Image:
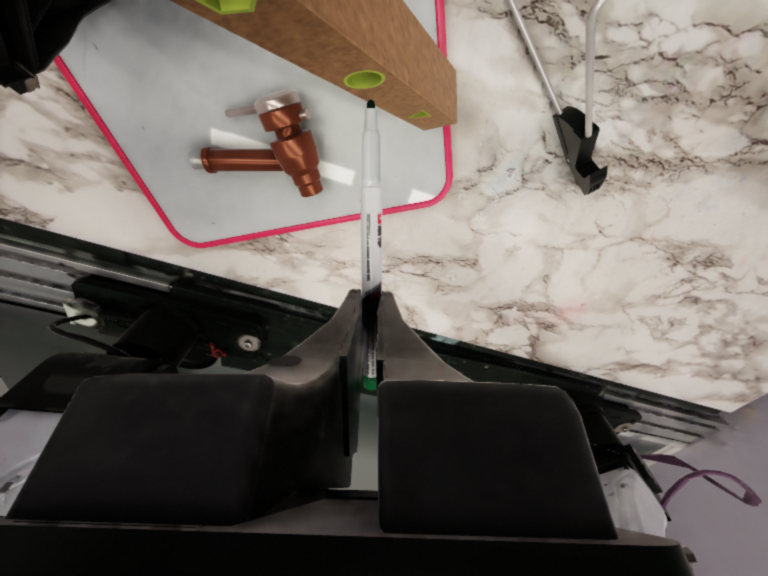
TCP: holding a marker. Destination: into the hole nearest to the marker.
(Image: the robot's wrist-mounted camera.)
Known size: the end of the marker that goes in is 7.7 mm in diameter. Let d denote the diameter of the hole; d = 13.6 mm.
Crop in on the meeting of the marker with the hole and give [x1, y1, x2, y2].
[290, 30, 440, 180]
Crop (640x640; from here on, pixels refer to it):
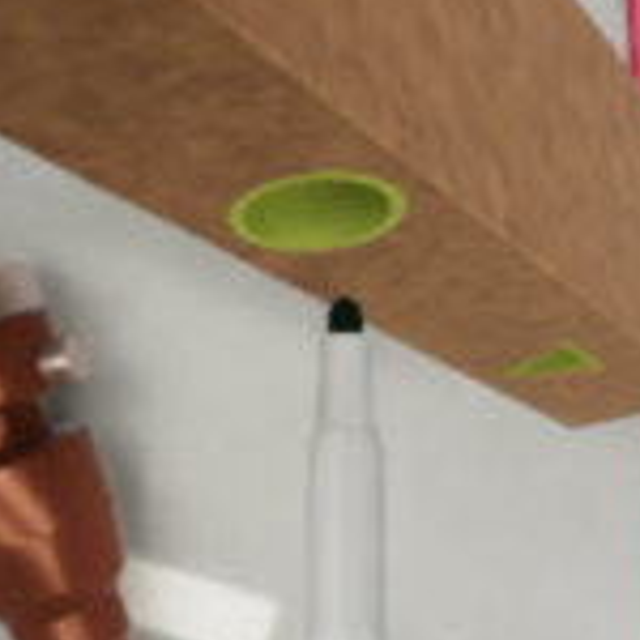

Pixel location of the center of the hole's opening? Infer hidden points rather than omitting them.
(317, 214)

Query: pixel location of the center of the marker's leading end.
(345, 298)

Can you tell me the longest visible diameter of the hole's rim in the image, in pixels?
148 px

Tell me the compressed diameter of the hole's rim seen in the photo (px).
64 px

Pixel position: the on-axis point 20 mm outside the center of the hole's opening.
(339, 453)

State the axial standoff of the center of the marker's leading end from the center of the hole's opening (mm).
4.6 mm

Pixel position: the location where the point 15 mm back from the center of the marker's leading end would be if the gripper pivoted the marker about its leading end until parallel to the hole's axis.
(359, 464)

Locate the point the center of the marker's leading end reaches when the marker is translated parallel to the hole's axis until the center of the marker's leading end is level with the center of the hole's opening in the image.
(340, 245)

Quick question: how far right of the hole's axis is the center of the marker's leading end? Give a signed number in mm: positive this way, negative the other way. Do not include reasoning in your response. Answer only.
+1.9

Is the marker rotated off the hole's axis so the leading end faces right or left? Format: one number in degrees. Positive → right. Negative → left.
+5

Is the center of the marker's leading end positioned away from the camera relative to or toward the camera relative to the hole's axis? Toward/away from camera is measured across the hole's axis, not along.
away

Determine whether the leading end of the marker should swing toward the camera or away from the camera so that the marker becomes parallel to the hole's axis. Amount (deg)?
toward, 1°
